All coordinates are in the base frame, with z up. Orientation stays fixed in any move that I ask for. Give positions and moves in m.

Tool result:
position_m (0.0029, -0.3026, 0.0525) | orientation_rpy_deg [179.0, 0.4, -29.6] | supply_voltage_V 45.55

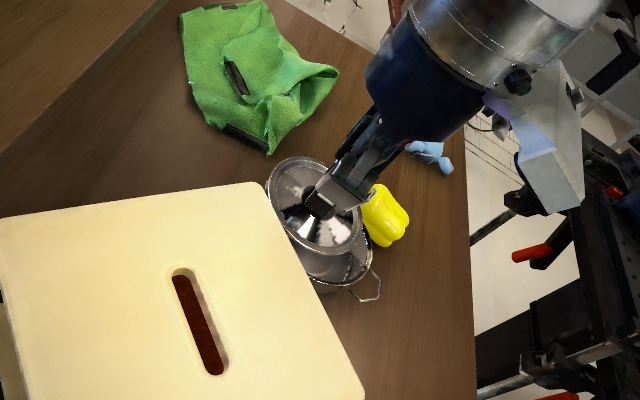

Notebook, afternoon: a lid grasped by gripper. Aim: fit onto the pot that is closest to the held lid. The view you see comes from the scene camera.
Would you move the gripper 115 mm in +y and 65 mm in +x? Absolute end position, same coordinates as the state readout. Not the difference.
(0.0679, -0.1876, 0.0525)
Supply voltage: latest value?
45.55 V
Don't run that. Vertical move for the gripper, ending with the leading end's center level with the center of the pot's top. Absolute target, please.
(0.0029, -0.3026, 0.0375)
